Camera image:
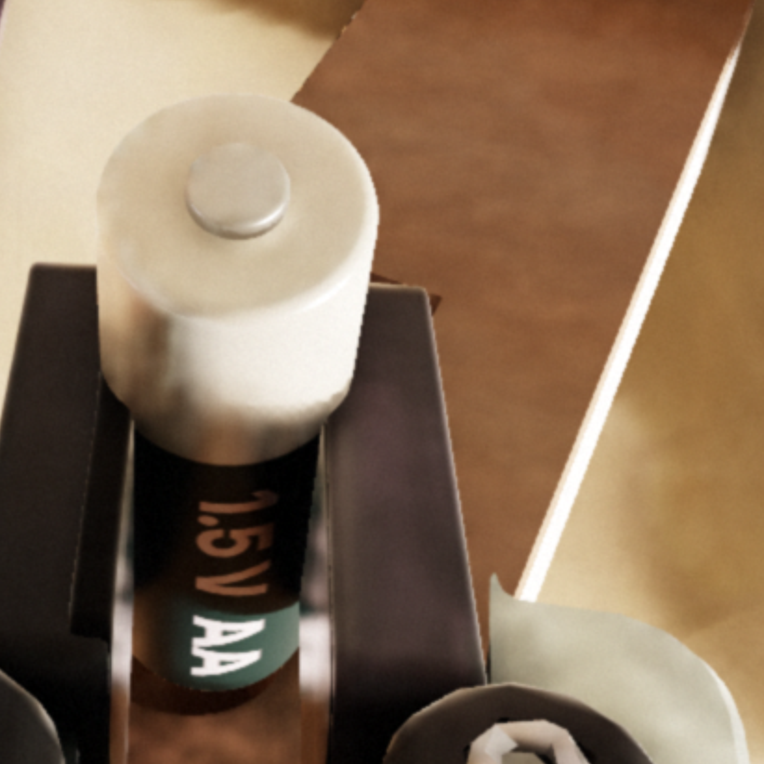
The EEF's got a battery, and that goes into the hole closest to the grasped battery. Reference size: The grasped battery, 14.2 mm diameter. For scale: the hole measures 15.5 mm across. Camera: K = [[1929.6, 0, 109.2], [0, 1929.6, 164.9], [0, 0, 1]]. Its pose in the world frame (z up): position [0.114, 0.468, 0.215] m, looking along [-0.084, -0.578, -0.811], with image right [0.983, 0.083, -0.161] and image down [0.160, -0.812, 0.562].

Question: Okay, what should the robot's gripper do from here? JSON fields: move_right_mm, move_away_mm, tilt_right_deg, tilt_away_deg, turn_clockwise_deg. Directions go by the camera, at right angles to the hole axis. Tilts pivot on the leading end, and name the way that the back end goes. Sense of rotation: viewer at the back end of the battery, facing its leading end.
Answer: {"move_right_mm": -1.8, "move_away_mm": -0.1, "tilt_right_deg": 2, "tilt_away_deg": 19, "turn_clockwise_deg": 0}

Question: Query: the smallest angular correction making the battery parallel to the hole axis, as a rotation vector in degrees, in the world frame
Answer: [-19, 0, -2]

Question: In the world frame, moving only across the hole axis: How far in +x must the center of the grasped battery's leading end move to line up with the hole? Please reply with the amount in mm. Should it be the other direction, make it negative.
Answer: -1.8

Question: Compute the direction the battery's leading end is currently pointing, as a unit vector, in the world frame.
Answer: [0.04, -0.94, -0.33]
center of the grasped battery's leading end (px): (210, 600)
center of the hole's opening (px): (180, 626)
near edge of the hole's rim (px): (165, 713)
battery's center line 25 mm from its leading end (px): (221, 429)
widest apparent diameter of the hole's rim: 219 px
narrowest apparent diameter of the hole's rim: 167 px
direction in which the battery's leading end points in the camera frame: [0.02, 0.59, 0.81]
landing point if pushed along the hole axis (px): (205, 629)
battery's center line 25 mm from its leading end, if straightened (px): (255, 329)
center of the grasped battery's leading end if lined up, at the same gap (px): (184, 597)
